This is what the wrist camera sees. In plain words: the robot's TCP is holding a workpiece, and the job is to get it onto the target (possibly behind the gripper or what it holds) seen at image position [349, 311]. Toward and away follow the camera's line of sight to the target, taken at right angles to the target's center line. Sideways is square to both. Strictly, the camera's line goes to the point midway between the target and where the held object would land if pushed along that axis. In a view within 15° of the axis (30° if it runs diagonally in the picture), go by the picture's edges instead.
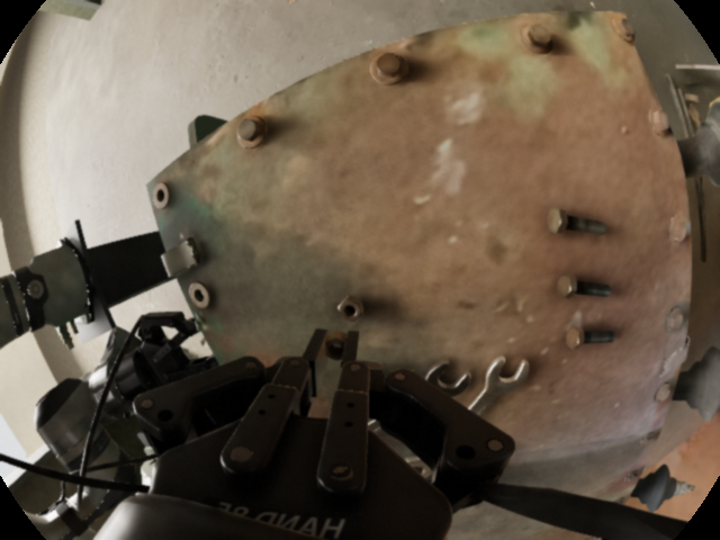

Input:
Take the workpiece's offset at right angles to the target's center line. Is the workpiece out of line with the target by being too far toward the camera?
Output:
No
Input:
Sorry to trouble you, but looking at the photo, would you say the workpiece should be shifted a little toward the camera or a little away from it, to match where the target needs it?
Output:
toward
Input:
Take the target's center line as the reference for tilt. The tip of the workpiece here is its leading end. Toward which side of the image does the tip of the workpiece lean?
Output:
Left
